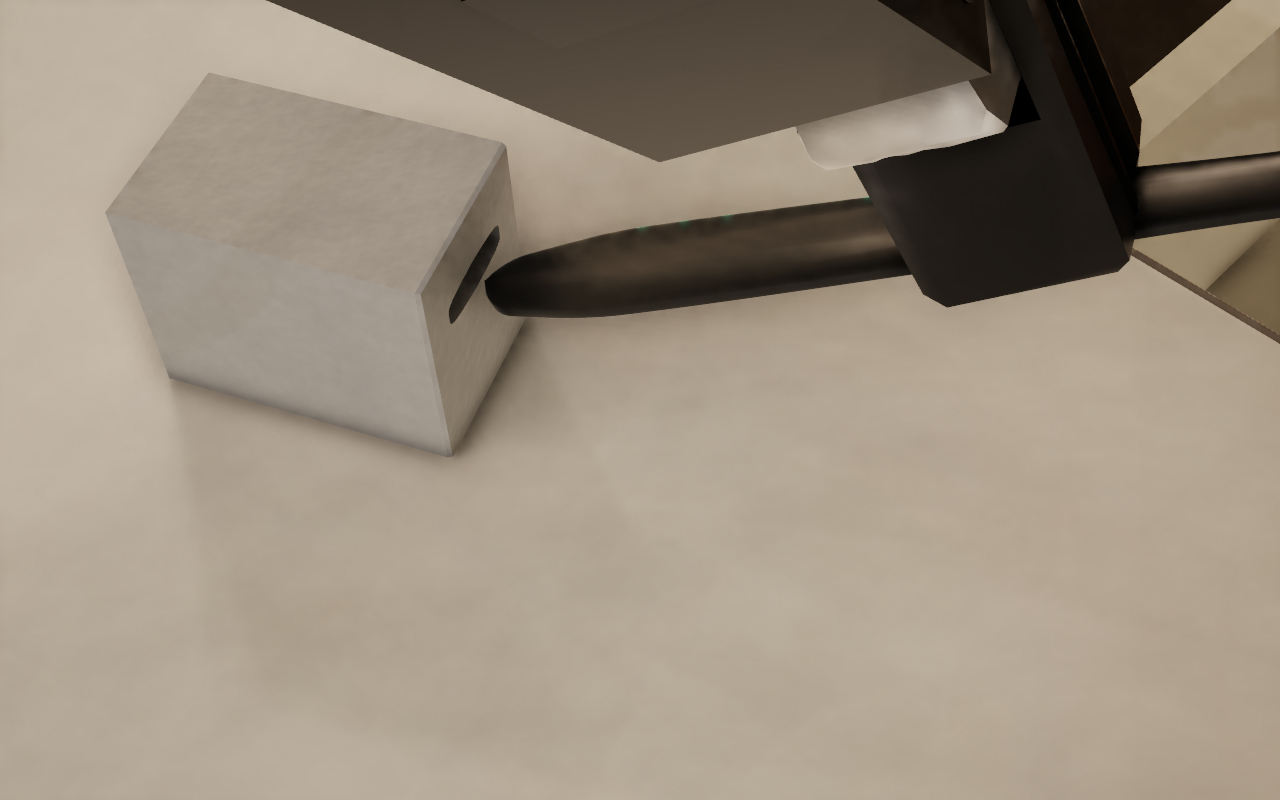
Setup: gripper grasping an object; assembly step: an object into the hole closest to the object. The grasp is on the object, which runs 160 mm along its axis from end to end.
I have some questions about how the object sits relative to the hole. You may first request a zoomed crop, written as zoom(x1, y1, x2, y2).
zoom(330, 80, 850, 600)
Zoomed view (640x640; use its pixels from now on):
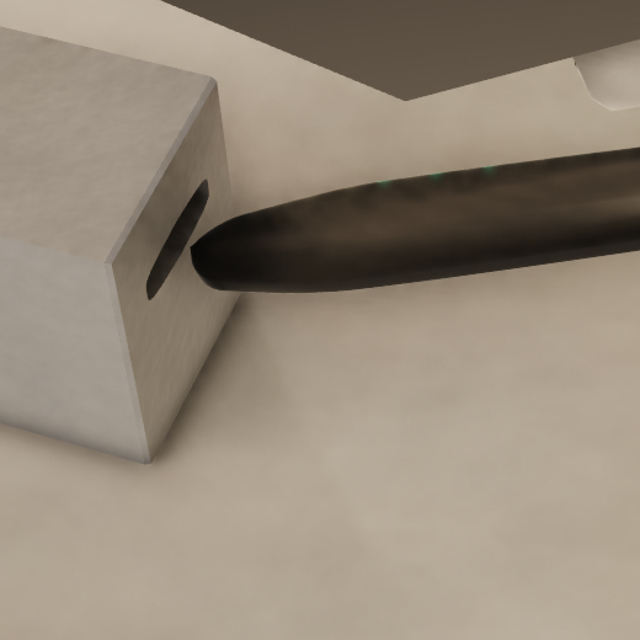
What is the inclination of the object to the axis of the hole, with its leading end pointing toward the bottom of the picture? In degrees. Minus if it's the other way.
+19
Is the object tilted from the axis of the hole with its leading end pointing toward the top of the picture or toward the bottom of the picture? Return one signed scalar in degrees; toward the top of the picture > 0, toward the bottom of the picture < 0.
-19
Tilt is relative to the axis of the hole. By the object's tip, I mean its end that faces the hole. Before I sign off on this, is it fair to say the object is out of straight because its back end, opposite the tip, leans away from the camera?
No
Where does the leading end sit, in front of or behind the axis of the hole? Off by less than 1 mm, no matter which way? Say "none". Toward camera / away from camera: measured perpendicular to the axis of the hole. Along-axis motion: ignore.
behind
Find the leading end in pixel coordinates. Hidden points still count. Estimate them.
(196, 257)
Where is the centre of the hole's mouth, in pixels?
(178, 238)
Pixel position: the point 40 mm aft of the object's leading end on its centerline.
(590, 202)
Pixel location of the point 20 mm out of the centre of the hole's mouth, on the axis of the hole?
(378, 290)
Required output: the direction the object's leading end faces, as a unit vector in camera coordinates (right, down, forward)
[-0.89, 0.09, 0.45]
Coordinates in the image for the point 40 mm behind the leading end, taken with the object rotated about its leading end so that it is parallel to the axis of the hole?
(603, 363)
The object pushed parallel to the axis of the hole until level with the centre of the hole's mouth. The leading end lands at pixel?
(179, 253)
